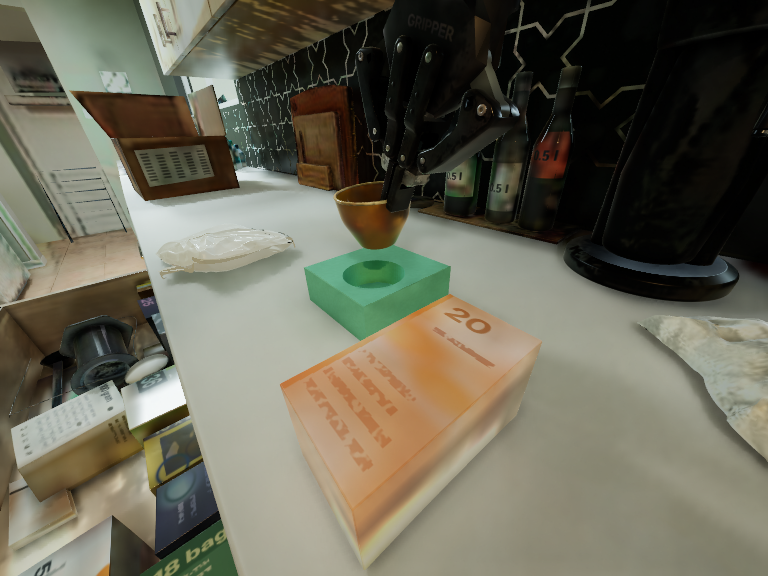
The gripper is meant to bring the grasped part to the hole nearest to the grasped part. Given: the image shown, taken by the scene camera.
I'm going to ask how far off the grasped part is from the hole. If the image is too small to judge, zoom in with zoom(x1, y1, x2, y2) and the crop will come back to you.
zoom(270, 150, 450, 330)
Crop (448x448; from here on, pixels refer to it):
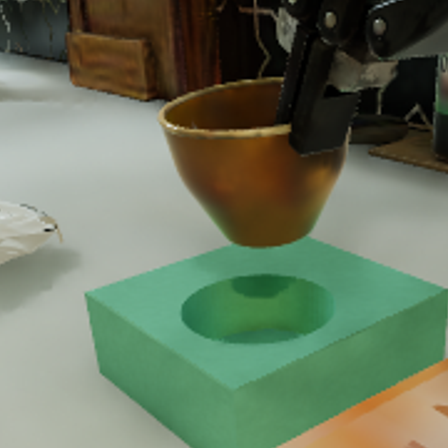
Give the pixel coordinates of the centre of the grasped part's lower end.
(270, 230)
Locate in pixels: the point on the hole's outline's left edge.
(180, 310)
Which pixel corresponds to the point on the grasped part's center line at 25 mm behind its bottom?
(262, 171)
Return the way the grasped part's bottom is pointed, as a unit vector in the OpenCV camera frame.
[0.10, 0.84, 0.54]
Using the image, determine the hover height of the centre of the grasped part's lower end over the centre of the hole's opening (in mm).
33.5
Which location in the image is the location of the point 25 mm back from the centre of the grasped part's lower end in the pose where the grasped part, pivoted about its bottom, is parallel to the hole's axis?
(267, 169)
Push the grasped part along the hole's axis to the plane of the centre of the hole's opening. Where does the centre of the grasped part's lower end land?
(273, 304)
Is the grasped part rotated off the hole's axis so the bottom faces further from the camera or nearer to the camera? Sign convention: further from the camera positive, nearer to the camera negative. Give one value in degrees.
3.2
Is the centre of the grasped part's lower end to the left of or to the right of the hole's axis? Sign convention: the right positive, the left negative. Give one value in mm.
6.4
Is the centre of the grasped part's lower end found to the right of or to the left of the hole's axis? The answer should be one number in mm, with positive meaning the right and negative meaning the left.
6.4
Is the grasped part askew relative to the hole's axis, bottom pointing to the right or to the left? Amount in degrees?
4.1° right
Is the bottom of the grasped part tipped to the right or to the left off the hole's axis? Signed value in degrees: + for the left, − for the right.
-4.1
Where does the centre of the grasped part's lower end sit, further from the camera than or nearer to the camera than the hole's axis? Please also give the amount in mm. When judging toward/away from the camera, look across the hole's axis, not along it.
Hard to tell from this view: somewhere between 7.0 mm nearer and 4.0 mm further. I'd look again from closer, or from another side.
